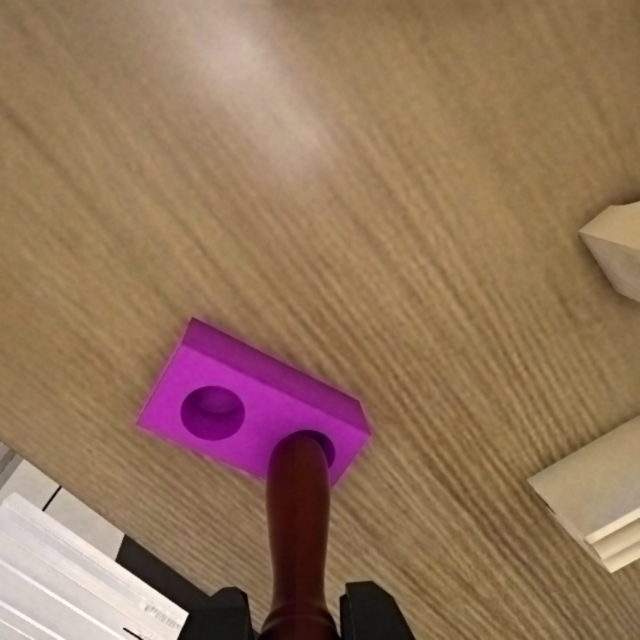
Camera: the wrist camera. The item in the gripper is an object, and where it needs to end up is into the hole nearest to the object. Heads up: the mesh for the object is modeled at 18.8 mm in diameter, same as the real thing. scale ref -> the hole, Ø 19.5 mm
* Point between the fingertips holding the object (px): [298, 615]
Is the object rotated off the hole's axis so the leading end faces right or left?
Right
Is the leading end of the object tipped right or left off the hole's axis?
Right
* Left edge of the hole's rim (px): [275, 459]
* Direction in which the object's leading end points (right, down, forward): [-0.05, -0.37, 0.93]
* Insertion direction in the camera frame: [-0.10, -0.36, 0.93]
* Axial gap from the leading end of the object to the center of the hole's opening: 2.6 mm
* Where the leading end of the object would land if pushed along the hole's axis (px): [297, 450]
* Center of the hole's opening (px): [305, 455]
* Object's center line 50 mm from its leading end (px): [298, 599]
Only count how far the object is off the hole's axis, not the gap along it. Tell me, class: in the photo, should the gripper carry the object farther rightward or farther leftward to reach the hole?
It should carry it farther rightward.
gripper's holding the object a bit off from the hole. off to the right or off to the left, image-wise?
to the left
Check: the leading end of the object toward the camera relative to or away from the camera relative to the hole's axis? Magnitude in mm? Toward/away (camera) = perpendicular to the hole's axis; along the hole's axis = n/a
Toward, 2.3 mm
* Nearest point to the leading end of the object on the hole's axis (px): [306, 460]
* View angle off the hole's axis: 37°
